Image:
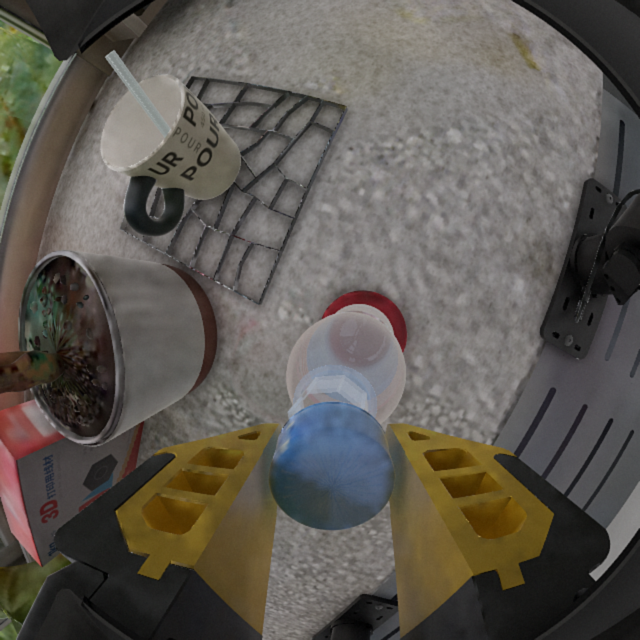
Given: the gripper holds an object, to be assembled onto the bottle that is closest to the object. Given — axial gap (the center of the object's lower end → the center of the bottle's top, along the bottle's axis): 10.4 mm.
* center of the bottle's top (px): [326, 425]
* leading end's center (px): [332, 451]
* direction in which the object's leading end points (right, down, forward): [0.04, -0.07, 1.00]
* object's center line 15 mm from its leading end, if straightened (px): [323, 478]
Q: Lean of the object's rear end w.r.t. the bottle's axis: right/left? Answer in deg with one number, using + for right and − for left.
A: 7
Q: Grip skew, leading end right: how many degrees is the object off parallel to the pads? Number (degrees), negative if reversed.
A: 0
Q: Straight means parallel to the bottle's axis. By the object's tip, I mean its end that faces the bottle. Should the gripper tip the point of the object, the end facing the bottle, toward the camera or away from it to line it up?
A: Toward the camera
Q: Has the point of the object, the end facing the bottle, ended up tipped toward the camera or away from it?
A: Away from it
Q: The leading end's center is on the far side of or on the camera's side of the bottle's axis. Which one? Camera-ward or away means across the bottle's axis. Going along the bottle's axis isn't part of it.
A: far side
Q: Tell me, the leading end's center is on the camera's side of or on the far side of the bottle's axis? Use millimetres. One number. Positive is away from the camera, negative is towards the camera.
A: 3
